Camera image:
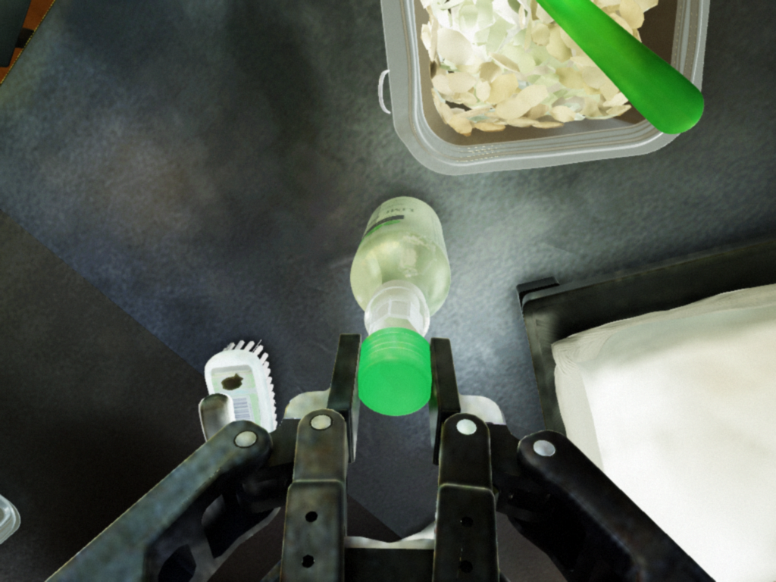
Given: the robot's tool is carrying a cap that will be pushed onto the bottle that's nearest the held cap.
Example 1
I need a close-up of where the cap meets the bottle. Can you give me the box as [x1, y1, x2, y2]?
[350, 280, 470, 400]
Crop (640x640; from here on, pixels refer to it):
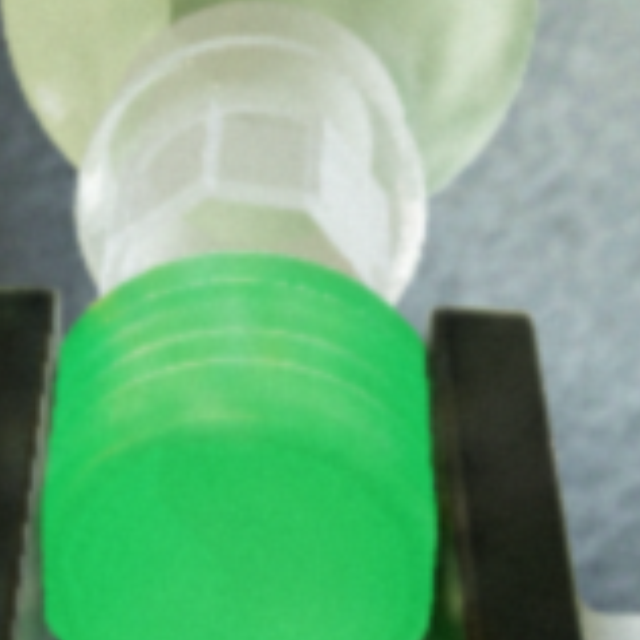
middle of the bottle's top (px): (241, 314)
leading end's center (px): (245, 396)
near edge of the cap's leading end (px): (259, 236)
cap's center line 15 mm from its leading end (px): (237, 547)
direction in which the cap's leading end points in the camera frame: [0.05, -0.50, 0.86]
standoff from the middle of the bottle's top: 0.0049 m
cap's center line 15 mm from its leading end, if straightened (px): (236, 511)
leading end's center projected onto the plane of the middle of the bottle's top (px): (248, 362)
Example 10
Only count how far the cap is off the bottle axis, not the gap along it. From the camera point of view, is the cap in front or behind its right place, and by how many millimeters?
Behind, 3.5 mm
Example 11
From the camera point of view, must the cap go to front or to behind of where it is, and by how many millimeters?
To front, 3.5 mm
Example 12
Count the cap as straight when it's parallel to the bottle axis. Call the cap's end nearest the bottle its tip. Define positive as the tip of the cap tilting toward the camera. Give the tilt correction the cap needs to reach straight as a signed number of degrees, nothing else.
-10
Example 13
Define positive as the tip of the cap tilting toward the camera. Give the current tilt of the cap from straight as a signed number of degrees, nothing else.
10
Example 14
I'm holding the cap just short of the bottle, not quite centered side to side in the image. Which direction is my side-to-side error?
Rightward.
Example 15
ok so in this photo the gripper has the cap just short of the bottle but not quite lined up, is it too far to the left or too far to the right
too far to the right
